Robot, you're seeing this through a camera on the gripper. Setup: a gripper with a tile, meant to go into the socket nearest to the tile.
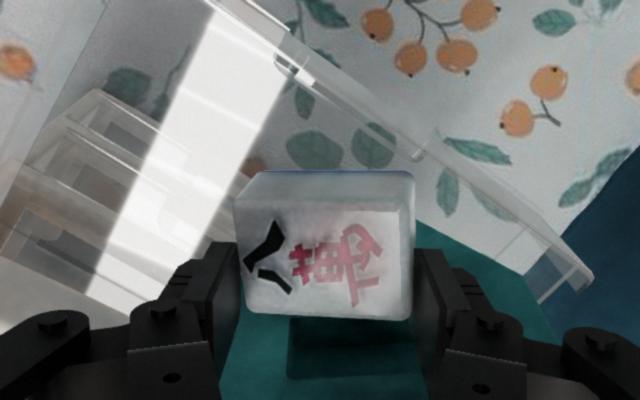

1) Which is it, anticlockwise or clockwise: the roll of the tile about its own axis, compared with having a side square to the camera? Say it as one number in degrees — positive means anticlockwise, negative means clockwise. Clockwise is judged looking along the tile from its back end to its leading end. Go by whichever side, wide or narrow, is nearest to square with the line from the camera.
-13
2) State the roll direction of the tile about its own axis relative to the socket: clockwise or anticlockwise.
clockwise
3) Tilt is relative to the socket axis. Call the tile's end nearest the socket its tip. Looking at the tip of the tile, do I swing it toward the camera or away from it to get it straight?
Away
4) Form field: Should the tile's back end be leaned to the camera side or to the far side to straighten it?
The back end should be leaned 2° to the camera side.
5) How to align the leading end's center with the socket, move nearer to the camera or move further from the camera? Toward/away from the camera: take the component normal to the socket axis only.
nearer
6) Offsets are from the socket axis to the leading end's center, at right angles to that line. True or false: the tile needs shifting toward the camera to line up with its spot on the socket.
True
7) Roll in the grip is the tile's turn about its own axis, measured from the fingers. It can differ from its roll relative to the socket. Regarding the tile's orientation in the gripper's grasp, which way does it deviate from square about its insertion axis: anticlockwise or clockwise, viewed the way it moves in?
Clockwise
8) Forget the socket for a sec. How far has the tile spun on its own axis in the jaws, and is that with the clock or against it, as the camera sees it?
11 degrees with the clock
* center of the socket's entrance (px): [374, 341]
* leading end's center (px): [333, 297]
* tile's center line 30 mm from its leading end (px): [325, 195]
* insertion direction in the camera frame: [0.08, 0.90, 0.43]
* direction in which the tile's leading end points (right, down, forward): [0.08, 0.92, 0.39]
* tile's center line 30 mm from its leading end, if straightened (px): [325, 197]
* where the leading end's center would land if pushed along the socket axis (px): [336, 335]
